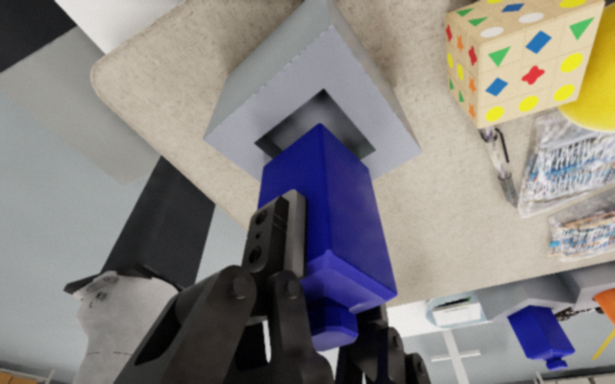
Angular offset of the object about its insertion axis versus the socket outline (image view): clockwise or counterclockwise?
counterclockwise
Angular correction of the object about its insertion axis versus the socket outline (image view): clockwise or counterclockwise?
clockwise
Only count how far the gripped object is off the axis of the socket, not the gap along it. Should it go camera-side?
Yes.
